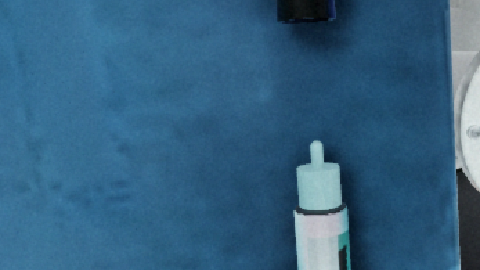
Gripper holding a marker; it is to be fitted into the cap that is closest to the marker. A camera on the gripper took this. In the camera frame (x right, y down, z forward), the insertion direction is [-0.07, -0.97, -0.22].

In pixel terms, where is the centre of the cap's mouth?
(306,20)
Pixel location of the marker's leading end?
(316,140)
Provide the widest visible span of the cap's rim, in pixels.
51 px
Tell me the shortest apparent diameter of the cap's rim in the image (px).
4 px
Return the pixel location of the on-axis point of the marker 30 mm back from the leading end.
(322,239)
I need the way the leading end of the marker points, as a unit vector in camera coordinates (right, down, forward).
[-0.06, -0.99, -0.15]
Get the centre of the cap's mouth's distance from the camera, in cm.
12.3 cm
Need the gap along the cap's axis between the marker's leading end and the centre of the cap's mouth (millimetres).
33.5 mm
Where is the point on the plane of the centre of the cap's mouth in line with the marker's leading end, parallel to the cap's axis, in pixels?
(307,20)
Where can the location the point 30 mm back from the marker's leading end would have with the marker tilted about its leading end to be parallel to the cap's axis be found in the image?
(323,236)
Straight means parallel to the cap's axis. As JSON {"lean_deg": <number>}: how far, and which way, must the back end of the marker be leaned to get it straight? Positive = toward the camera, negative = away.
{"lean_deg": -4}
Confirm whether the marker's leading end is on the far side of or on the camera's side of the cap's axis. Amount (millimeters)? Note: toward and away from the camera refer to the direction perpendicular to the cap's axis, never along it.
Can't tell exactly from this view: probably between 17.0 mm to the camera's side and 5.0 mm to the far side. I'd look again from closer, or from another side.
